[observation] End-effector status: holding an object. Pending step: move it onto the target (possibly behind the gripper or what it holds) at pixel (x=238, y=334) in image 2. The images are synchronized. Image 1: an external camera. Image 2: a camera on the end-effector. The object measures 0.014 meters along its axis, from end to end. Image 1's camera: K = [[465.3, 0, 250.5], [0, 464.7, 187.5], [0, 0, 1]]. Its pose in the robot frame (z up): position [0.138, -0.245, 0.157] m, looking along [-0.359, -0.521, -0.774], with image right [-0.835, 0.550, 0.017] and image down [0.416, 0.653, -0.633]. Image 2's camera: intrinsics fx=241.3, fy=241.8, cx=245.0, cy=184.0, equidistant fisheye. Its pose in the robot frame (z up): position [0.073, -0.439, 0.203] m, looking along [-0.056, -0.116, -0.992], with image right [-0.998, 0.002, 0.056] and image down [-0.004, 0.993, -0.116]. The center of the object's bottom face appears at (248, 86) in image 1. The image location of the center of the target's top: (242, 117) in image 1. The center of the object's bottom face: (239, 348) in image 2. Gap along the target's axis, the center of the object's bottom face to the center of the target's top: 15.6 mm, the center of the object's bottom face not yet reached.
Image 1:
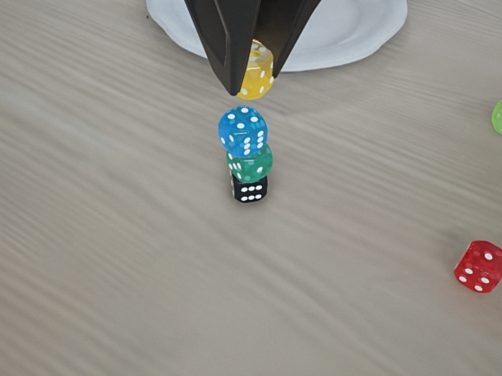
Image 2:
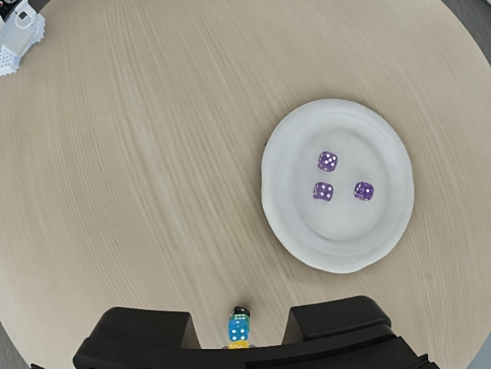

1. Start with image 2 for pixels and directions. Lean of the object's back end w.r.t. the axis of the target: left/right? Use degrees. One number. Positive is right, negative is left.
0
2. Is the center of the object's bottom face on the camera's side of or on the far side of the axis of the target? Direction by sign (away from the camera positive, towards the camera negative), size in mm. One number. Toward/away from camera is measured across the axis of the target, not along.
+3
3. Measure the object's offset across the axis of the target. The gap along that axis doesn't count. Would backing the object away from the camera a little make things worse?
Yes
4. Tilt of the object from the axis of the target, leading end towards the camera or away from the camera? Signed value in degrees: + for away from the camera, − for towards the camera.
0
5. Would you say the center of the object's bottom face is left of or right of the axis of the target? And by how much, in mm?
0 mm
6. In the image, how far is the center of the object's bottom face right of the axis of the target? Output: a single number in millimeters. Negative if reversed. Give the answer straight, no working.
0
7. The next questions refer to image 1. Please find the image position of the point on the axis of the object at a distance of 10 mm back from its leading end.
(248, 61)
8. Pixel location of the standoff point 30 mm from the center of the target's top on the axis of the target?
(243, 45)
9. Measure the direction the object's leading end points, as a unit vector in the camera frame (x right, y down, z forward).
[-0.03, 0.63, 0.78]
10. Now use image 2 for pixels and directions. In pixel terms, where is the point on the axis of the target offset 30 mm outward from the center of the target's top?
(239, 357)
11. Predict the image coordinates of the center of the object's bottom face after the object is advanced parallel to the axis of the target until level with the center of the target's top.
(239, 337)
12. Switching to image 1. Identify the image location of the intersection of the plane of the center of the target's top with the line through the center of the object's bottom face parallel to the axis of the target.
(247, 121)
